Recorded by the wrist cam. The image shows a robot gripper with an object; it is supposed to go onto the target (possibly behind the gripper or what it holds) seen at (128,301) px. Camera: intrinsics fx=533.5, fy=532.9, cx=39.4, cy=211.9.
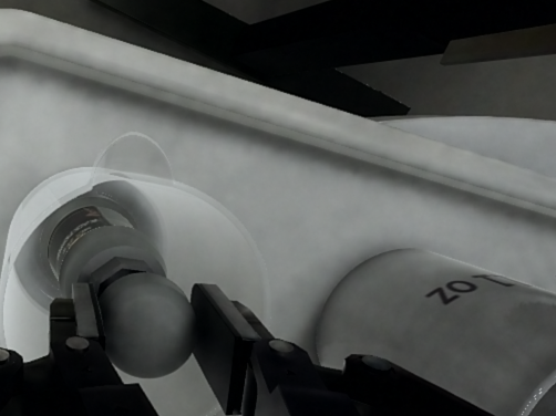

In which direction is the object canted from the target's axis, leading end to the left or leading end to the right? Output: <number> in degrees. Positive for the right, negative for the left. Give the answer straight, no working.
5
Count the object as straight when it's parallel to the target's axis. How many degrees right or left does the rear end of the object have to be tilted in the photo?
5° right.
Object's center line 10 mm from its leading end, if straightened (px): (152, 336)
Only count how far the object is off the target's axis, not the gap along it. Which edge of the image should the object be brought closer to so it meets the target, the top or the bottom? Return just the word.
top
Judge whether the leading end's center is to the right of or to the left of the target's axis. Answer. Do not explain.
Right
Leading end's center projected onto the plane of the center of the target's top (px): (138, 316)
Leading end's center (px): (142, 322)
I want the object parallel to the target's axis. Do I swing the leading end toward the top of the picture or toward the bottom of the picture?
Up
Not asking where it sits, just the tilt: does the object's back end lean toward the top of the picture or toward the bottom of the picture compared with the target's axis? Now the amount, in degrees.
Up, 7 degrees
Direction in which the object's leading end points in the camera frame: [0.00, -0.07, 1.00]
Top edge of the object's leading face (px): (143, 272)
